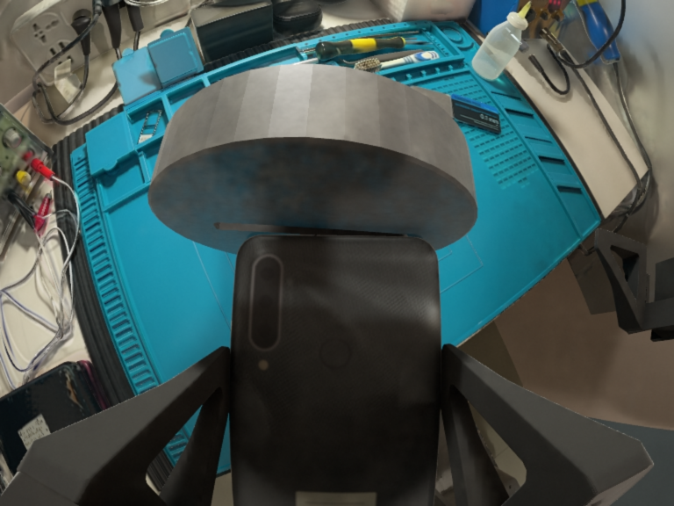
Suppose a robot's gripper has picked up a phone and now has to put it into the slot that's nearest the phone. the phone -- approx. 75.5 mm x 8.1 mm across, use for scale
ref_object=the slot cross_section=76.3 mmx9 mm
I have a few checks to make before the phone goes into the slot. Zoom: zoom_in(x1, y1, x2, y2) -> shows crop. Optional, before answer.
zoom_in(70, 96, 480, 506)
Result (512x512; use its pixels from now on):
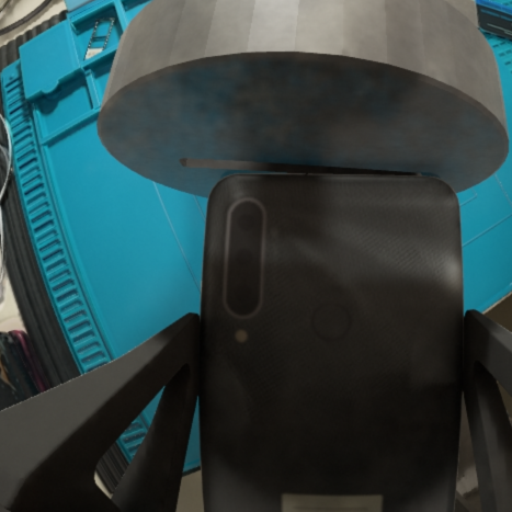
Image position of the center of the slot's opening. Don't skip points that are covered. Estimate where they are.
(301, 169)
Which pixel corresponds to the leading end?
(333, 175)
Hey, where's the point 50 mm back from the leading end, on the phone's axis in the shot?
(331, 347)
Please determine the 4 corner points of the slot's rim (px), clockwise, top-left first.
(176, 157), (424, 173), (415, 181), (183, 166)
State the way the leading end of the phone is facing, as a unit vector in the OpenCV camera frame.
[0.02, -0.96, 0.26]
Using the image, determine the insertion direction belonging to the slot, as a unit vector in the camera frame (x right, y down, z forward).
[0.03, -0.97, 0.25]
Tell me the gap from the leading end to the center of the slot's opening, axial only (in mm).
2.6 mm
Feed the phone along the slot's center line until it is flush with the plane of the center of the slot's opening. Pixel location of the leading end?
(334, 167)
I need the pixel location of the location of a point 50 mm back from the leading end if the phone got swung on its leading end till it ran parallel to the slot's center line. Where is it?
(328, 347)
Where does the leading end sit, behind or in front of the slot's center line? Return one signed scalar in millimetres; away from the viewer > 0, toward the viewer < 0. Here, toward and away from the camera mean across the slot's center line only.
-2.8
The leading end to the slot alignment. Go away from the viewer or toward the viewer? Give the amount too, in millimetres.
away, 2.8 mm
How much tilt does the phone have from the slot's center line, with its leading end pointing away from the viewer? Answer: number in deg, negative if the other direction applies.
1
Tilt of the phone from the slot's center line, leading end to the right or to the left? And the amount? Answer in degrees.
left, 1°
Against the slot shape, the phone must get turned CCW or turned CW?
CW
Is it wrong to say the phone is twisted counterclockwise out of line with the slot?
No
